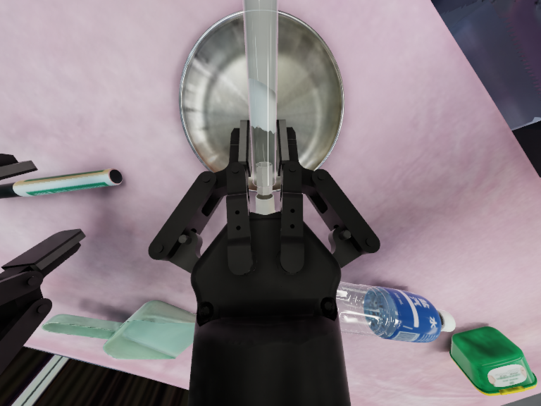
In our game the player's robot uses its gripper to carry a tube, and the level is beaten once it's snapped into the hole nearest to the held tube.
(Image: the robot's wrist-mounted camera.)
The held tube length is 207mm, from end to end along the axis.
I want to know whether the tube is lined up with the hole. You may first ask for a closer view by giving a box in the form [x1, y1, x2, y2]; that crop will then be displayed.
[220, 130, 320, 230]
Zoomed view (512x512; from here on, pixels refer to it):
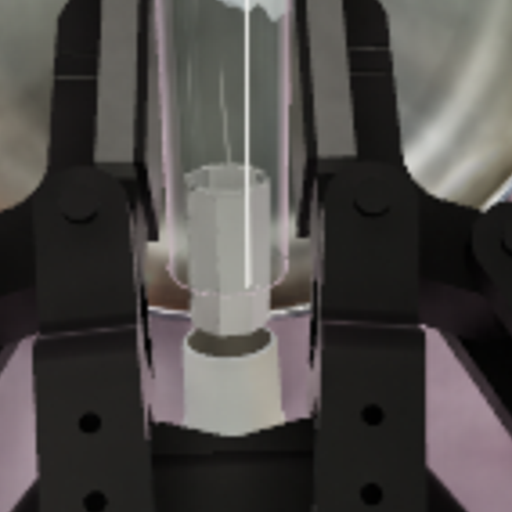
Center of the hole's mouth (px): [229, 339]
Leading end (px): [229, 316]
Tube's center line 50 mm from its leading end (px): [223, 29]
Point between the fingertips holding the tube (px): [223, 29]
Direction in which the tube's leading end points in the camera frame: [0.00, 0.84, 0.54]
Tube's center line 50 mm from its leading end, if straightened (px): [213, 23]
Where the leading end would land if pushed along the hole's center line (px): [231, 354]
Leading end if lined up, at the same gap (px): [227, 301]
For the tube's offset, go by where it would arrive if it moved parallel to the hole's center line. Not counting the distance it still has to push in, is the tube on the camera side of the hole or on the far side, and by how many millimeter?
On the camera side, 6.8 mm.
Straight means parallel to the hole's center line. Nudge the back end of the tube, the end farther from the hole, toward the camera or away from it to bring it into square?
Away from it
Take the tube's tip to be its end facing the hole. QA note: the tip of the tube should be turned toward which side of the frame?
Right
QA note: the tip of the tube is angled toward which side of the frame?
Left
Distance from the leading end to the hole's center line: 6.8 mm
